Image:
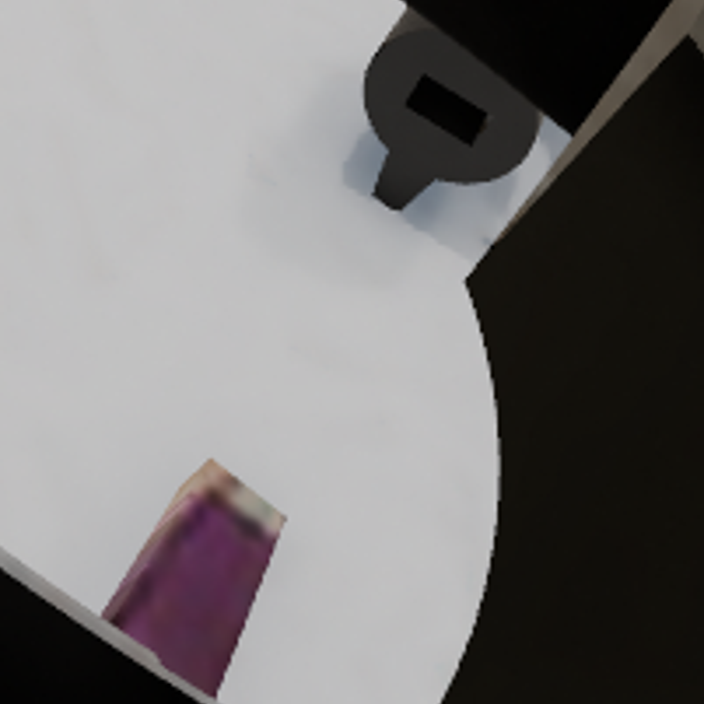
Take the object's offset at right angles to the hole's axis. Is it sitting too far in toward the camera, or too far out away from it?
Too far in toward the camera
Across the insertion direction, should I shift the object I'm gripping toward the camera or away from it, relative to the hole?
I should shift it away from the camera.
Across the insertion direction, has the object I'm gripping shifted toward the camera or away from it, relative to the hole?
It has shifted toward the camera.
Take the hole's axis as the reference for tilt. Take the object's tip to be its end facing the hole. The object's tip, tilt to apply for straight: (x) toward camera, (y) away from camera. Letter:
x
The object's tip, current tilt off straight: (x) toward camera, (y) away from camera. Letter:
y
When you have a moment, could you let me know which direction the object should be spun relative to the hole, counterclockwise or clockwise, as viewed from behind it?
Counterclockwise
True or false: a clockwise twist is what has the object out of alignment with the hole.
True
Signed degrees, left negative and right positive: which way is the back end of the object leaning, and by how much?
+2°
